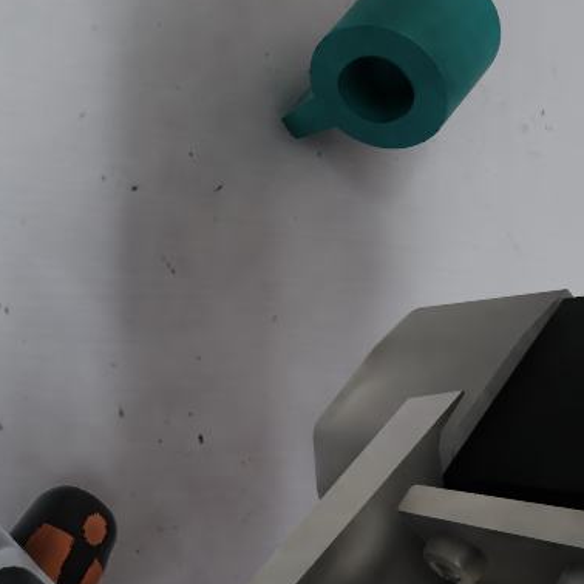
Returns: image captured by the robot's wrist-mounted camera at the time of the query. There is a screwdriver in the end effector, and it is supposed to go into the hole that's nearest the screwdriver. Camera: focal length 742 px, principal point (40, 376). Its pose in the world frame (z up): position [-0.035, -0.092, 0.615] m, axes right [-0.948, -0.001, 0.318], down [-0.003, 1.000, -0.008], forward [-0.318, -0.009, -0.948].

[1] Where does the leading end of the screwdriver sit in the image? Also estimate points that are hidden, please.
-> (84, 503)
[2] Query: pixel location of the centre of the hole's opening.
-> (374, 90)
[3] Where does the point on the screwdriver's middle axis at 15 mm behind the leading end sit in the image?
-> (56, 552)
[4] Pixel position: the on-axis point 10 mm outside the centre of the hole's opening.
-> (357, 111)
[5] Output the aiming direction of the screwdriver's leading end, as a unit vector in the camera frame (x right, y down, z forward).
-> [0.48, -0.67, 0.56]
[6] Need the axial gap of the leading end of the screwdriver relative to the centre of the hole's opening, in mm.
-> 164 mm
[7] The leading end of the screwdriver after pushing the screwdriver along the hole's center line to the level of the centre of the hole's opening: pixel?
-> (432, 81)
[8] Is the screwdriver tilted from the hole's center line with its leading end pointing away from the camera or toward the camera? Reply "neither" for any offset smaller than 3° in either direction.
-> Away
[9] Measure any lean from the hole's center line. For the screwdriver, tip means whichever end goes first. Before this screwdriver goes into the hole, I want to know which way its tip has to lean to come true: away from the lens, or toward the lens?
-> Toward the lens
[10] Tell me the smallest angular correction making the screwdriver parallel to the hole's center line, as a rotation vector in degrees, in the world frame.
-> [-16, 15, 0]
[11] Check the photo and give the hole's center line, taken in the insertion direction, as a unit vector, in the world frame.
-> [-0.68, -0.73, 0.00]
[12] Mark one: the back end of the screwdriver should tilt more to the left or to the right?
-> left
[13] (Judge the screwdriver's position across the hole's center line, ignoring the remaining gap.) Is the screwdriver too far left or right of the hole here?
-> right
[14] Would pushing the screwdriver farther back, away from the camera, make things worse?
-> No
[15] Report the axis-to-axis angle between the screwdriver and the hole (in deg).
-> 22°
